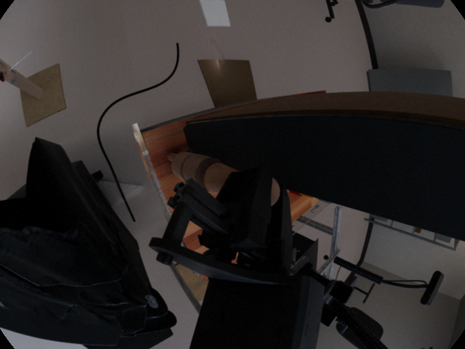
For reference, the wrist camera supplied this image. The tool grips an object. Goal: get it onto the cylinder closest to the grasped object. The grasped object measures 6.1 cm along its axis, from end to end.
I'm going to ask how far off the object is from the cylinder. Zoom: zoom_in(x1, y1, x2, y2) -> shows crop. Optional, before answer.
zoom_in(170, 110, 300, 240)
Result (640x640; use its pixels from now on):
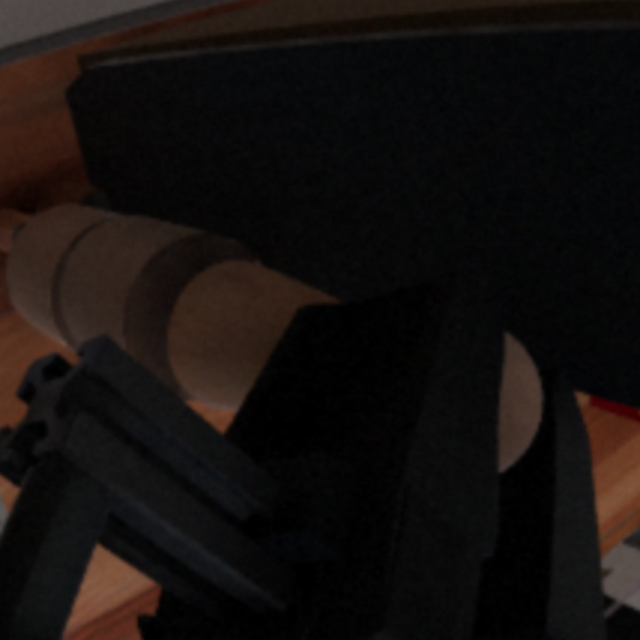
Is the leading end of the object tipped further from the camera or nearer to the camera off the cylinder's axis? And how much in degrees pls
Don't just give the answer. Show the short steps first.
If it were straight, the object would be seen about 32° from end-on
It's seen about 34° from end-on
Its rear end leans 34 - 32 = 2° further from the camera, so its leading end points nearer to the camera
Answer: 2° nearer
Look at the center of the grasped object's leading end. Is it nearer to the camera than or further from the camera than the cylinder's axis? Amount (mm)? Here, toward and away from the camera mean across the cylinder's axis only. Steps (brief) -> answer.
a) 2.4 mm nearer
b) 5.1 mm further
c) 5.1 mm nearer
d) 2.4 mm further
Leading end at (231, 334), cylinder at (200, 318)
Gap along the axis ≈ 6.8 mm
Pushed straight on, it lands at (211, 326)
Its miss has a component of 12.5 px further from the camera
Scale that way ≈ 5.12 px/mm
Offset = 12.5 / 5.12 = 2.4 mm
Answer: d
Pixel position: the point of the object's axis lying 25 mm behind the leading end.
(327, 362)
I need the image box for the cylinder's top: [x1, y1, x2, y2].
[122, 233, 273, 401]
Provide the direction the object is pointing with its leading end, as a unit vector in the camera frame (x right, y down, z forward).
[-0.61, -0.14, 0.78]
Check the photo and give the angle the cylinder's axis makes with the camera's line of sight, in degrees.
30
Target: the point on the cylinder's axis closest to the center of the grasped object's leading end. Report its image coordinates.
(220, 326)
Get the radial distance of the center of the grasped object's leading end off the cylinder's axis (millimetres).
2.5
